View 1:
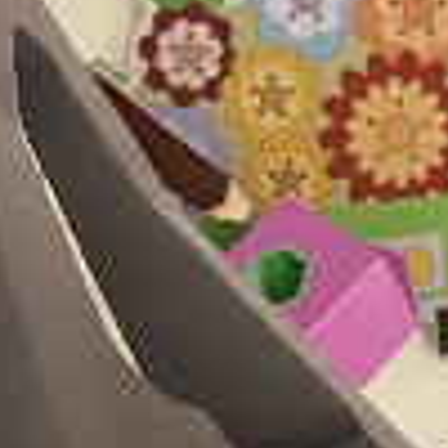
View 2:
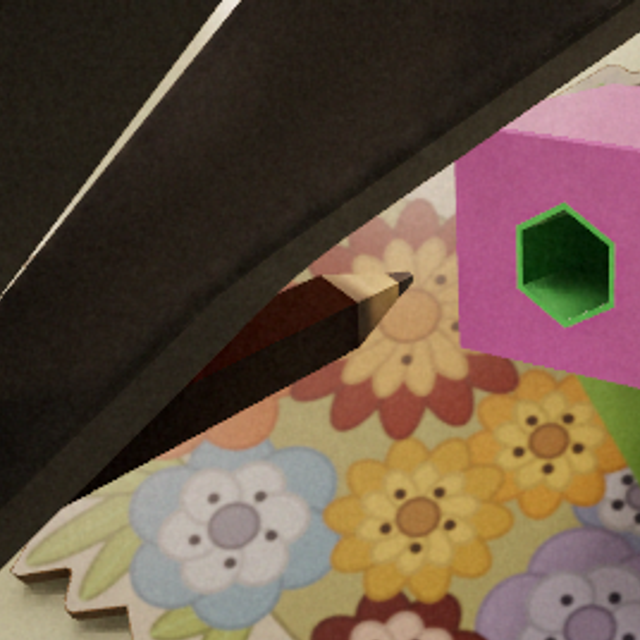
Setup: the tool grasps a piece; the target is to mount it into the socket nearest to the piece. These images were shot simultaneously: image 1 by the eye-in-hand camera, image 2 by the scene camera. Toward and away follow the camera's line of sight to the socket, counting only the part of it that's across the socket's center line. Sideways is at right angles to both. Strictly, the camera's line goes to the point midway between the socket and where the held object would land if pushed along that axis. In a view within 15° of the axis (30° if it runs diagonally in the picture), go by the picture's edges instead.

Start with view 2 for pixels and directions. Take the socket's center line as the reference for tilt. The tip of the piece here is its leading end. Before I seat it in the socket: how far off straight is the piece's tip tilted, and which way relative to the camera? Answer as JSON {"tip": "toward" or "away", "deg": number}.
{"tip": "away", "deg": 10}
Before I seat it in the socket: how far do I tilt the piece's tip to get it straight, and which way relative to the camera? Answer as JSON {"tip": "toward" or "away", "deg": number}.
{"tip": "toward", "deg": 10}
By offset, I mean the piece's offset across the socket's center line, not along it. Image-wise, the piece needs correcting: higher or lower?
Lower
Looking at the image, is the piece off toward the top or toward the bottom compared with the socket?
It's off toward the top of the image.
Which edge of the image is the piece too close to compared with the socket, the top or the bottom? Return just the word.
top
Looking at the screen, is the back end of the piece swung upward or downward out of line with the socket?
downward
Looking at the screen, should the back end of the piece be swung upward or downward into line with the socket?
upward
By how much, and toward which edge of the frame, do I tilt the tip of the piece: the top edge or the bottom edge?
4° toward the bottom edge
